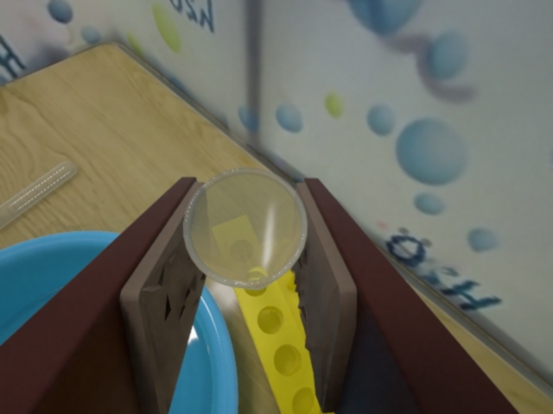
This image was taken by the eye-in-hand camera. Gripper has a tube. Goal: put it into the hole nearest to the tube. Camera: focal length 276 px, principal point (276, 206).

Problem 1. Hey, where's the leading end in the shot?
(257, 278)

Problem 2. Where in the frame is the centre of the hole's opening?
(255, 283)

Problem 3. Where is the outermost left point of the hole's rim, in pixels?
(242, 283)

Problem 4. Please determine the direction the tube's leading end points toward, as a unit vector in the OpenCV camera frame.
[-0.05, 0.29, 0.96]

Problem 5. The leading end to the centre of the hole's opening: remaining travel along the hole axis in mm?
Unclear when looking along the axis: about 0 to 13 mm. A look from the side would settle it.

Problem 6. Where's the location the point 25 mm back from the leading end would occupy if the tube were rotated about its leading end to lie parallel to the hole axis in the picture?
(258, 270)

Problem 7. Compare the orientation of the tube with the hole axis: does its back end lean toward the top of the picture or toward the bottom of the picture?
Down

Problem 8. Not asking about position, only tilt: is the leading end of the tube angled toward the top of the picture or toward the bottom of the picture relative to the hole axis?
Up

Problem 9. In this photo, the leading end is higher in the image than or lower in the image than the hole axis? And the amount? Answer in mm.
4 mm higher

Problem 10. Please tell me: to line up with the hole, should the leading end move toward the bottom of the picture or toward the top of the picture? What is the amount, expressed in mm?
4 mm down

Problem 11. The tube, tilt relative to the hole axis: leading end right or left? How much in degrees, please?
1° right

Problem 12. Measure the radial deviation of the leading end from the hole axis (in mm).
4
